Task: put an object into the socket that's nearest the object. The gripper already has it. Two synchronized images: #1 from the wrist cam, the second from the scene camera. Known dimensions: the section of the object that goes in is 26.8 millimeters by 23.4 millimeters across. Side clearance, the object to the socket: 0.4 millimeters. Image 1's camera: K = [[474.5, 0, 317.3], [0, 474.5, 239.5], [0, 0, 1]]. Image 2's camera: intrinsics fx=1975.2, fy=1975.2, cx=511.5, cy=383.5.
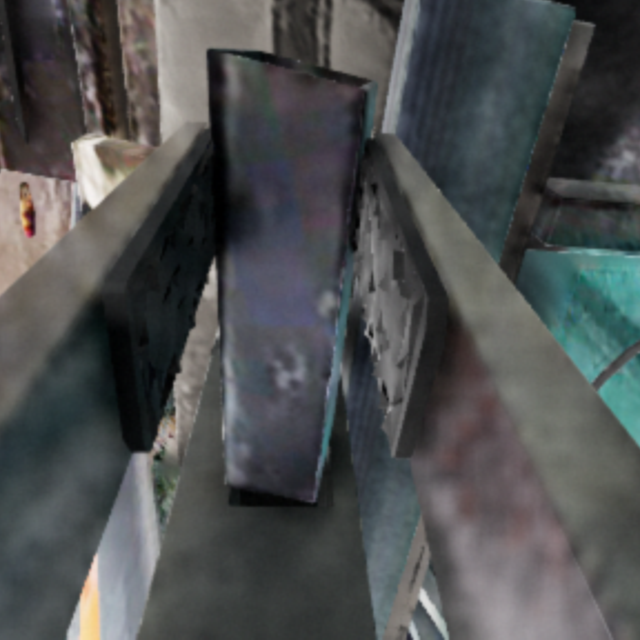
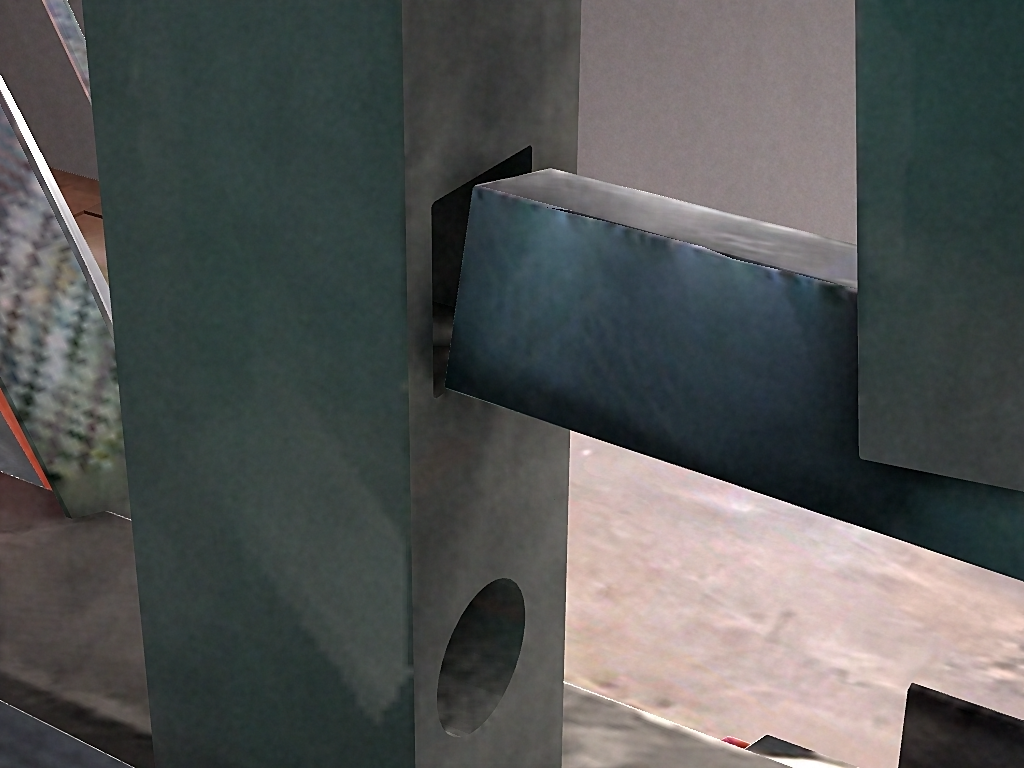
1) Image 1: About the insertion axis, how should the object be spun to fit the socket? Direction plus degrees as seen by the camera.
CCW 13°

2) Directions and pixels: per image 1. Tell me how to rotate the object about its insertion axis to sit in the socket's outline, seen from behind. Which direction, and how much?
Counterclockwise, 13 degrees

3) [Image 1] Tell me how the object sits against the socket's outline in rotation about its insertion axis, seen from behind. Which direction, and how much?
Clockwise, 13 degrees

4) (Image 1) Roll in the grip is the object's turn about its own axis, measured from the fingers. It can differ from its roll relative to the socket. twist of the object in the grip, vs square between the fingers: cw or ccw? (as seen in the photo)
cw

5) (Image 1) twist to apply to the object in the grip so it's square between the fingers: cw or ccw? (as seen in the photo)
ccw
